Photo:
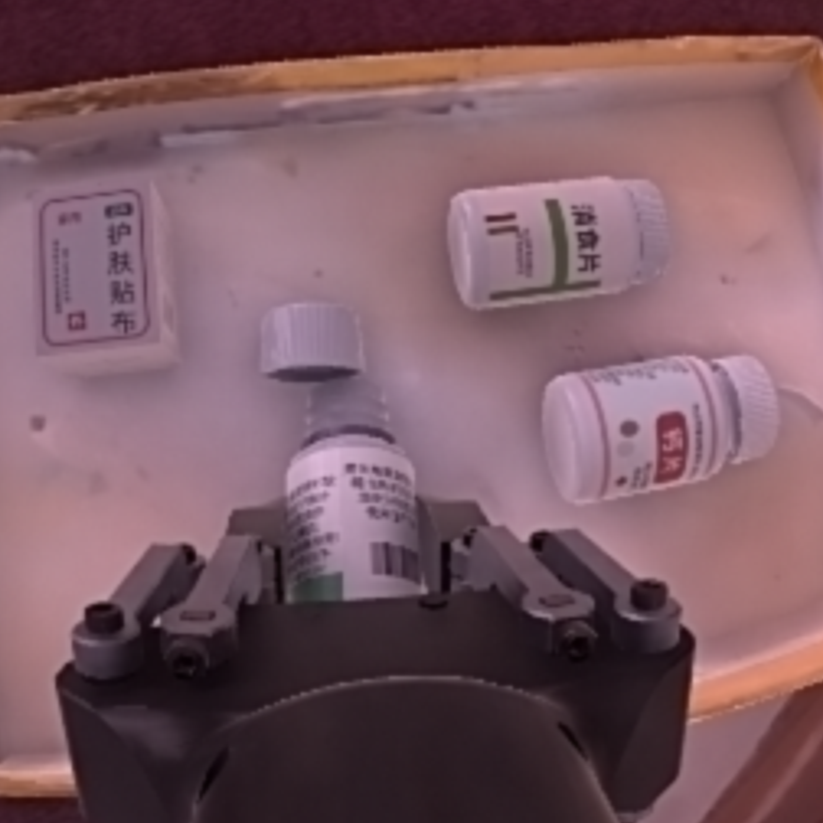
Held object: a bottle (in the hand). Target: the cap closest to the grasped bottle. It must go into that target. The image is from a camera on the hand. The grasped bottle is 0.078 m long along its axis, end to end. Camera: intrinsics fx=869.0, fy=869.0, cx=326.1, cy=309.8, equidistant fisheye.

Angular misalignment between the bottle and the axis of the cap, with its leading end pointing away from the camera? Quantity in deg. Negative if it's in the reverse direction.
24
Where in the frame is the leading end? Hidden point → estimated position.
(346, 398)
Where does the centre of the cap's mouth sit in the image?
(312, 374)
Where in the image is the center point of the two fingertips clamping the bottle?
(350, 503)
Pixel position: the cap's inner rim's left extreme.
(265, 375)
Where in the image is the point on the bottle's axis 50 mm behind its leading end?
(354, 568)
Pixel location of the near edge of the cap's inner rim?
(311, 366)
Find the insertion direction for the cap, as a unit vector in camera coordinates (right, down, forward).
[-0.03, -0.97, 0.24]
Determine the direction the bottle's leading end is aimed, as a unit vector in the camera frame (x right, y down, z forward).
[-0.03, -0.79, 0.61]
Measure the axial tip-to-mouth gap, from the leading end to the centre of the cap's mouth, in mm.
6.1 mm
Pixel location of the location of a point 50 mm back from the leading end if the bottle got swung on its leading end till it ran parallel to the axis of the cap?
(352, 579)
